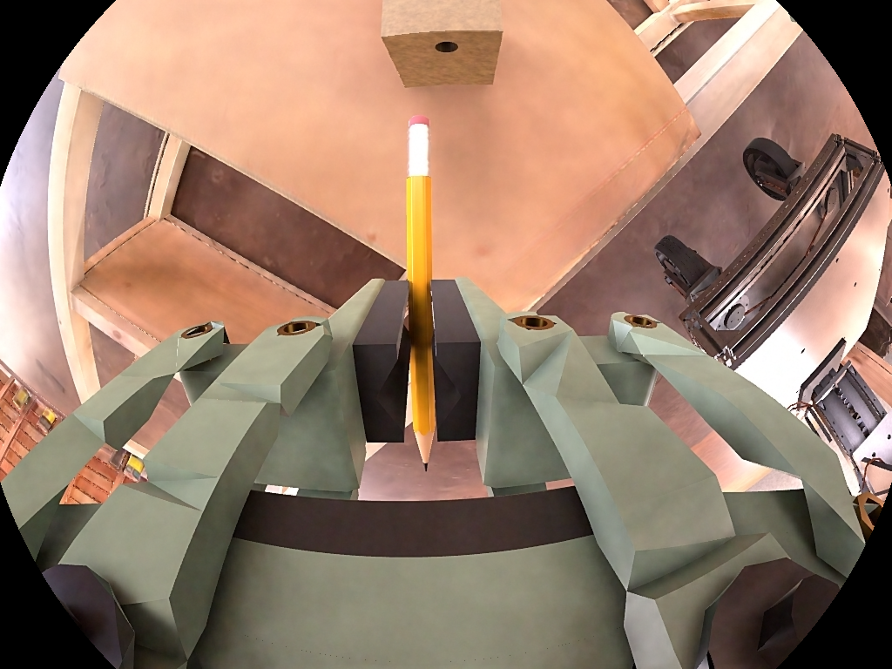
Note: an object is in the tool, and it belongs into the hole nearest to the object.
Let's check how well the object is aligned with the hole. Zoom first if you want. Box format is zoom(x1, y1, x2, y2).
zoom(320, 0, 530, 210)
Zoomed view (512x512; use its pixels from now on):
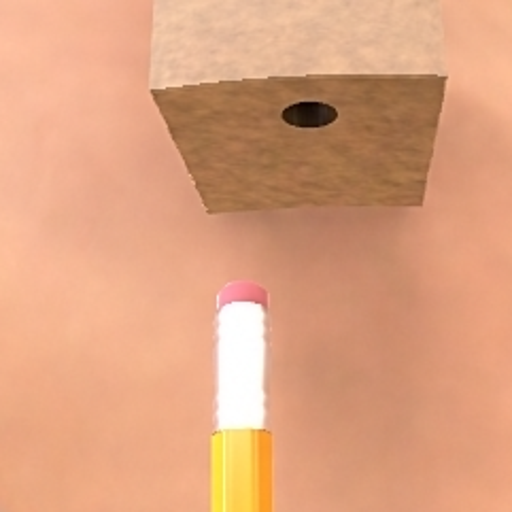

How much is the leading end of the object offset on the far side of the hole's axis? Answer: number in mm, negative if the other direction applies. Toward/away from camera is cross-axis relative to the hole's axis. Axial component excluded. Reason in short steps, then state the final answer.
Leading end at (243, 288), hole at (309, 115)
Gap along the axis ≈ 32.9 mm
Pushed straight in, it lands at (242, 96)
Its miss has a component of 19.5 px nearer to the camera
Scale that way ≈ 3.3 px/mm
Offset = 19.5 / 3.3 = 5.9 mm
=> -5.9

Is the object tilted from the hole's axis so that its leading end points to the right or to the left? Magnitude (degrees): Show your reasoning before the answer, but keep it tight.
Leading end at (243, 288)
30 mm back along its center line: (242, 494)
If it were straight, that would be at (246, 498)
The difference has a component of 2.9 px to the left
At about 7.68 px/mm, that's 2.9 / 7.68 = 0.4 mm
Its rear end leans asin(0.4 / 30) = 1° that way, so its leading end points to the right
=> 1 deg right

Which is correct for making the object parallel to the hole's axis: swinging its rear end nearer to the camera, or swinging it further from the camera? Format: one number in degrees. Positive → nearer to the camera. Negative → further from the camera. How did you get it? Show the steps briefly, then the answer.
If it were straight, the object would be seen about 70° from end-on
It's seen about 63° from end-on
Its rear end leans 70 - 63 = 7° nearer to the camera, so its leading end points further from the camera
=> -7

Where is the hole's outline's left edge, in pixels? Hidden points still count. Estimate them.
(281, 115)

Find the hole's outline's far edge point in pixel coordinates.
(308, 128)

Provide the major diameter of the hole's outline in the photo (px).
56

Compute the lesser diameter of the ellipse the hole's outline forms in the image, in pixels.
26

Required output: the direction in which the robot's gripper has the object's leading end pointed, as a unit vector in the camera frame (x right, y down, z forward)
[-0.01, -0.98, -0.20]

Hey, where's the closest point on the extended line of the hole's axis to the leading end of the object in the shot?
(314, 300)

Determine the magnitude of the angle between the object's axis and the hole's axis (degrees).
7
